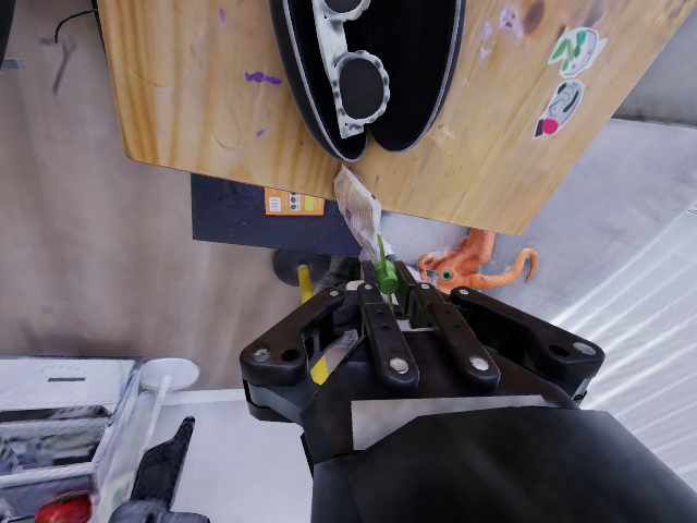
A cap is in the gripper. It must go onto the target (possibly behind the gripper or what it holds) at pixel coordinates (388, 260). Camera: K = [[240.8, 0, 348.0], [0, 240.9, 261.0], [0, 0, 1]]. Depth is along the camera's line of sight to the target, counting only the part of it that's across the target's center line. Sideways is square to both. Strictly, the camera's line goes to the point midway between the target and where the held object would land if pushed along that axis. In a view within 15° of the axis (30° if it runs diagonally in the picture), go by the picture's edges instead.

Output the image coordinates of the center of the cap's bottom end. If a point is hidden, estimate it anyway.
[381, 271]
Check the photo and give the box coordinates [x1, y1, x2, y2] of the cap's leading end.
[368, 259, 394, 282]
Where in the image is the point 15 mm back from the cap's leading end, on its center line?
[387, 282]
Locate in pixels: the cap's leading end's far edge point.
[387, 280]
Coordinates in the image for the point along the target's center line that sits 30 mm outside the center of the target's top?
[407, 287]
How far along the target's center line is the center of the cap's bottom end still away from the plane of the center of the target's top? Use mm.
7.8 mm
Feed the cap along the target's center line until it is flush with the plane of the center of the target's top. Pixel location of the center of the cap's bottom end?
[377, 264]
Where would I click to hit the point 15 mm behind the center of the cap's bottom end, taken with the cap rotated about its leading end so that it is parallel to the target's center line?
[390, 285]
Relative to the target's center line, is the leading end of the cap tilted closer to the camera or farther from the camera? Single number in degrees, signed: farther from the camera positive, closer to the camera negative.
12
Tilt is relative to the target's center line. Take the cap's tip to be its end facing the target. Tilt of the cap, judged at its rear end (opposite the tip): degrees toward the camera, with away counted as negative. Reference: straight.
12°
